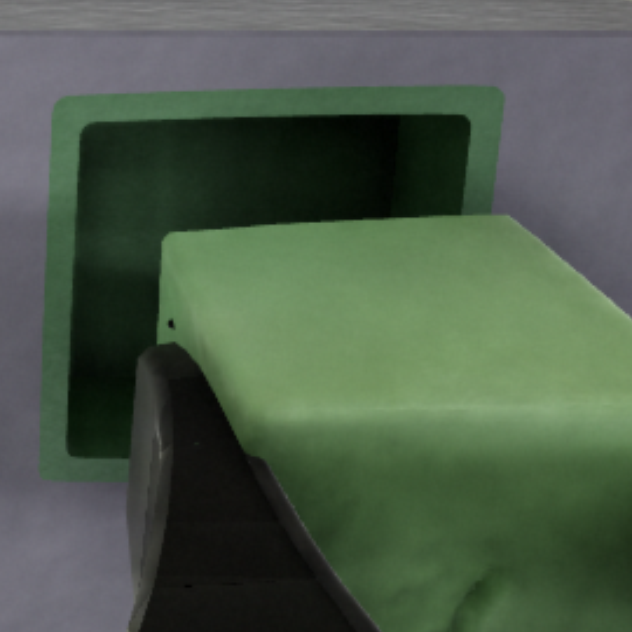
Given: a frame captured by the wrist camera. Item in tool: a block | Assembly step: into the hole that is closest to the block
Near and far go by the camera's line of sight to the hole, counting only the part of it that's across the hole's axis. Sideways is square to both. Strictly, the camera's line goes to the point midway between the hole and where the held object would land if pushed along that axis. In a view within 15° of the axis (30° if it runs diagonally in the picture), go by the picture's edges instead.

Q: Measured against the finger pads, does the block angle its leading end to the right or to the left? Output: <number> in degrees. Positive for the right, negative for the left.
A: 0
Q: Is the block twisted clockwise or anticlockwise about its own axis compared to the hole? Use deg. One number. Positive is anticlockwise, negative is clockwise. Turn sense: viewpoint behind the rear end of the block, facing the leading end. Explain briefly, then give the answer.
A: Across its leading end, its midline runs from (152, 379) to (495, 372)
Matched to the hole, that would run from (152, 377) to (494, 374)
So it's rolled about 1° anticlockwise
Answer: 1
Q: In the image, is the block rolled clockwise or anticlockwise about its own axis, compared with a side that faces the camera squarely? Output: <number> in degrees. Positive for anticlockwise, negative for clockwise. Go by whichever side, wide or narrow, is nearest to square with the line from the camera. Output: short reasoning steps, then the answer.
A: Across its leading end, its midline runs from (152, 379) to (495, 372)
Square to the camera, that would run from (178, 464) to (476, 284)
So it's rolled about 34° clockwise
Answer: -34
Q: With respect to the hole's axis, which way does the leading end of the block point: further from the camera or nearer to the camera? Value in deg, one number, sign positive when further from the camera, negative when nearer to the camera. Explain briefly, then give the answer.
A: If it were straight, the block would be seen about 29° from end-on
It's seen about 33° from end-on
Its rear end leans 33 - 29 = 4° further from the camera, so its leading end points nearer to the camera
Answer: -4
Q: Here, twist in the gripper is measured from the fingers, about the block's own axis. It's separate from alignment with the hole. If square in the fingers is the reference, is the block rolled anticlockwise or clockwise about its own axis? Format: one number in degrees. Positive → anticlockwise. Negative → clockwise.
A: 0
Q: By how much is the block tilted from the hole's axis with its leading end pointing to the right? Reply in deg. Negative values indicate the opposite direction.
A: -2
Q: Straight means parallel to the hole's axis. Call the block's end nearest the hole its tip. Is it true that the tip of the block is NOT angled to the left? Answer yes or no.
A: no
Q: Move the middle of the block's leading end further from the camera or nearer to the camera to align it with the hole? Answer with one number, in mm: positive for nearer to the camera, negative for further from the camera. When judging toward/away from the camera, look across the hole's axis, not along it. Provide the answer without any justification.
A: 8.5
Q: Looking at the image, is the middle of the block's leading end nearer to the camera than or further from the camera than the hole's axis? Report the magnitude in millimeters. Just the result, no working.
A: Further, 8.5 mm
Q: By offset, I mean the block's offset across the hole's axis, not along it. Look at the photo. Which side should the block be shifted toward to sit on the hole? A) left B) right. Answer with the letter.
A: A
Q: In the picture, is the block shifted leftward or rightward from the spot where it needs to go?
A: It's shifted rightward.
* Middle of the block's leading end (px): (323, 376)
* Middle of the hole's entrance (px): (259, 293)
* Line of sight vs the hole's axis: 25 degrees
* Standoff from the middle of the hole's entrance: 6.3 mm
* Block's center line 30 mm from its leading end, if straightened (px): (426, 543)
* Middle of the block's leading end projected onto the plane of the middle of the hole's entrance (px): (308, 350)
